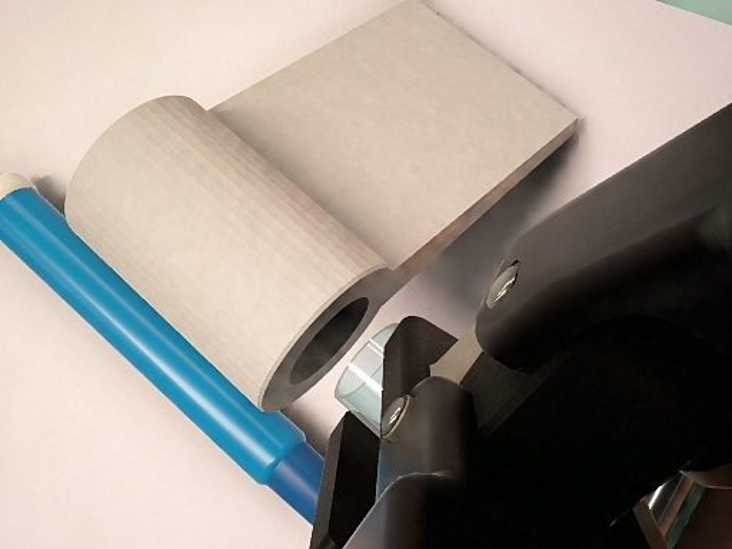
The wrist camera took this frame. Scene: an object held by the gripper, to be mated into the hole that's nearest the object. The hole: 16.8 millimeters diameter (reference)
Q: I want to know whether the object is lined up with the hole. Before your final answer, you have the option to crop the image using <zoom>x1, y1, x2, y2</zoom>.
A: <zoom>190, 210, 410, 430</zoom>
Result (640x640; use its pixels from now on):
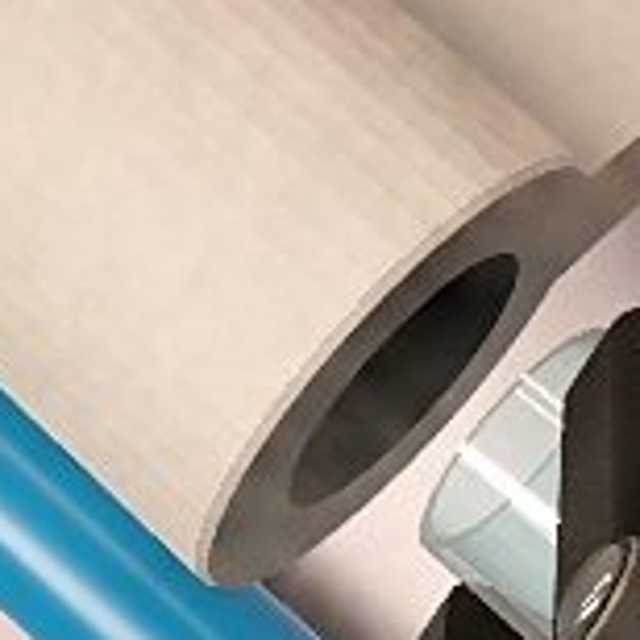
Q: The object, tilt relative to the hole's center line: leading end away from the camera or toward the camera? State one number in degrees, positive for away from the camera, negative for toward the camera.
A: 5.0
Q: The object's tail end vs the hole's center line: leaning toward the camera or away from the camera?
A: Toward
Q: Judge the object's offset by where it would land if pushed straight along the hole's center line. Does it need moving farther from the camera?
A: No.
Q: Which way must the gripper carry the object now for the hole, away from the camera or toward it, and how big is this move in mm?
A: Toward the camera, 11.0 mm.
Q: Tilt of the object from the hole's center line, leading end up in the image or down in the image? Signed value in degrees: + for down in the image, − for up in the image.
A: 1.0
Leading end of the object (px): (518, 440)
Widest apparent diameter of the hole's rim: 331 px
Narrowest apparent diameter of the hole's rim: 80 px
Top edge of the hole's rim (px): (516, 257)
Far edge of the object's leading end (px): (546, 466)
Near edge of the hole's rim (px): (373, 353)
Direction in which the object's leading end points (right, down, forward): [-0.73, -0.59, 0.34]
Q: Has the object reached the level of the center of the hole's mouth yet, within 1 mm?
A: No
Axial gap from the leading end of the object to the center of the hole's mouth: 4.2 mm
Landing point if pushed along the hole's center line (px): (462, 390)
